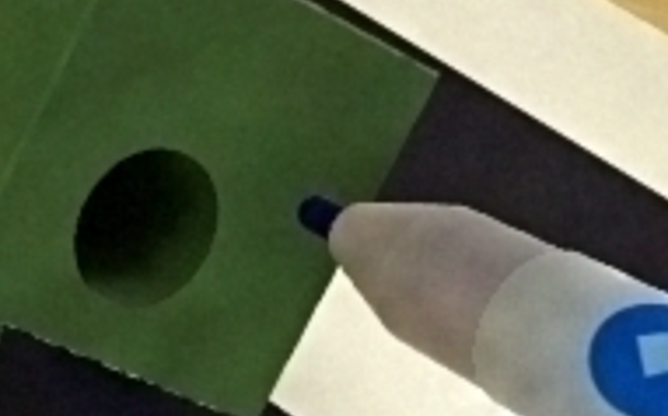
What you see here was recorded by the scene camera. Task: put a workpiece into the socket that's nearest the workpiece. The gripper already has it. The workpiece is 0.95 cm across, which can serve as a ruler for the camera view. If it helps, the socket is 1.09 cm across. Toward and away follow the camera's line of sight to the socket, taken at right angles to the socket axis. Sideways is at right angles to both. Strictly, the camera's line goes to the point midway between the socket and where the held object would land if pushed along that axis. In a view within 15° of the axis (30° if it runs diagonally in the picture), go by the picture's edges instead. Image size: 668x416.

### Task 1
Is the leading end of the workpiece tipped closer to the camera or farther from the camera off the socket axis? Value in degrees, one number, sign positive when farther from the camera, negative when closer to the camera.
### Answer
-1
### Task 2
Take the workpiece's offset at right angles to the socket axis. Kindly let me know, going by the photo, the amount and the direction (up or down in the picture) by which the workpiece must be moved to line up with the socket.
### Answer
Down, 6.0 mm
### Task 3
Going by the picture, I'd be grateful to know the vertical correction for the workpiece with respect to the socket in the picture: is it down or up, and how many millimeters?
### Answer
Down, 6.0 mm
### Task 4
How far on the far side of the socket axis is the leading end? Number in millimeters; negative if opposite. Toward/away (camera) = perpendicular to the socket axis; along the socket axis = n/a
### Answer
6.3
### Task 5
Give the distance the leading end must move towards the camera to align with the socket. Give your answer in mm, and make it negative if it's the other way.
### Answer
6.3
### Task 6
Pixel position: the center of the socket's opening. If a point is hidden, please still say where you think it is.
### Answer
(147, 229)
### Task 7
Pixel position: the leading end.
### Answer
(306, 208)
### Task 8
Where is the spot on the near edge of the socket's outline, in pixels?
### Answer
(86, 197)
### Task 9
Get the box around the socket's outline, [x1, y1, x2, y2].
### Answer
[74, 148, 218, 307]
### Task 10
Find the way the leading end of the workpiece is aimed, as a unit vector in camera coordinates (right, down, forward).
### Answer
[-0.42, -0.37, 0.83]
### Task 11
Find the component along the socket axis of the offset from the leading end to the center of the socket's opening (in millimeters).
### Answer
5.3 mm
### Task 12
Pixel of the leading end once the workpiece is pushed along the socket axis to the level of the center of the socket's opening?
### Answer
(259, 184)
